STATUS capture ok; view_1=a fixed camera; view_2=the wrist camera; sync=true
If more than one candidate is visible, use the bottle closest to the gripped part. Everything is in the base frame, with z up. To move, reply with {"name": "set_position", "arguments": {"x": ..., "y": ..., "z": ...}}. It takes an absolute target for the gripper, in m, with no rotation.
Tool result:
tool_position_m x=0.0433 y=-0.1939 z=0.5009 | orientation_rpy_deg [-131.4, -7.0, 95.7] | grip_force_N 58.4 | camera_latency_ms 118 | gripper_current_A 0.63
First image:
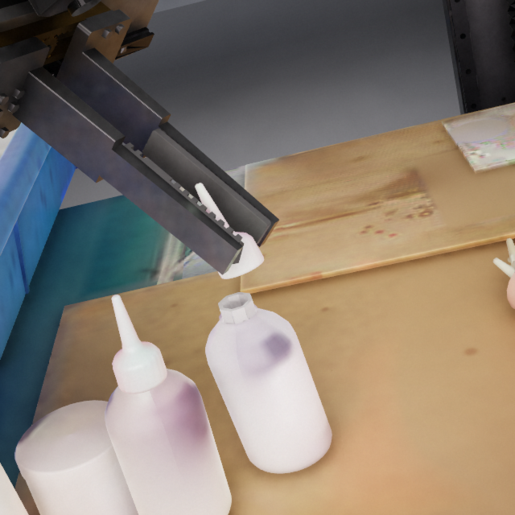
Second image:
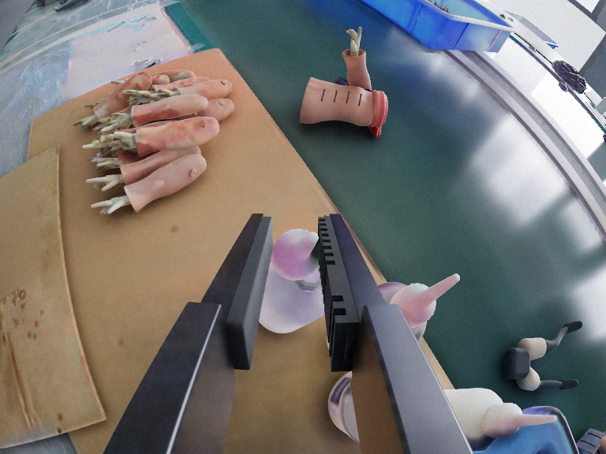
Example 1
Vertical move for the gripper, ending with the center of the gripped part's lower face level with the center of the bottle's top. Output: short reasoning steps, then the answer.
Now at x=0.0433 y=-0.1939 z=0.5009
Move by x=0.0000 y=0.0000 z=-0.0087
x: 0.0433 + 0.0000 = 0.0433
y: -0.1939 + 0.0000 = -0.1939
z: 0.5009 - 0.0087 = 0.4922
Final answer: {"name": "set_position", "arguments": {"x": 0.0433, "y": -0.1939, "z": 0.4922}}
